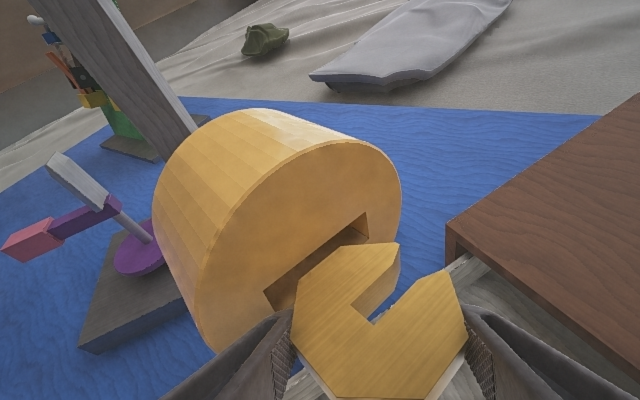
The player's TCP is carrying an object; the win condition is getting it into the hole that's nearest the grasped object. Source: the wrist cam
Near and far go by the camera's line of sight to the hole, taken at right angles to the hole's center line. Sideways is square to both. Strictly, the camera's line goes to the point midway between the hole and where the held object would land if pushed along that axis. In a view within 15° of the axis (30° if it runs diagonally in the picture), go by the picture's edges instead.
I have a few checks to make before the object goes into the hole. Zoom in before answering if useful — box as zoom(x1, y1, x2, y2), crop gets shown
zoom(170, 30, 540, 400)
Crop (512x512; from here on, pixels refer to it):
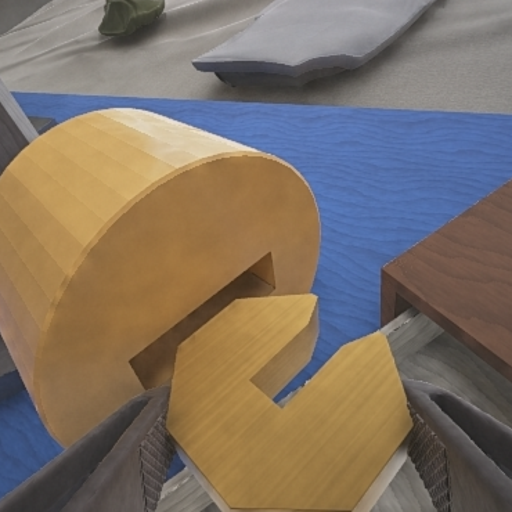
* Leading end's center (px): (213, 339)
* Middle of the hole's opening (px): (212, 320)
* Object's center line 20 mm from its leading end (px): (275, 391)
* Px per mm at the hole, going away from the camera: 2.3
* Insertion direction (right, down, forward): [-0.62, -0.40, 0.67]
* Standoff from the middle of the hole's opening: 4.4 mm
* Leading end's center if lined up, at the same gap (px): (223, 329)
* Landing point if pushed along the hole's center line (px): (202, 329)

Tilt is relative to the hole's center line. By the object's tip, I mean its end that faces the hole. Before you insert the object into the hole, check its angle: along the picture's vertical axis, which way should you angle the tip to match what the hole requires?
Up

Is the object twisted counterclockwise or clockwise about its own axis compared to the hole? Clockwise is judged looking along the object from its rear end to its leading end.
Clockwise

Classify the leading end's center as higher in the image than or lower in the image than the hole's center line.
Lower

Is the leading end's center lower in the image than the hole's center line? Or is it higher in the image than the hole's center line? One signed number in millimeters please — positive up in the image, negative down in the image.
-3.4
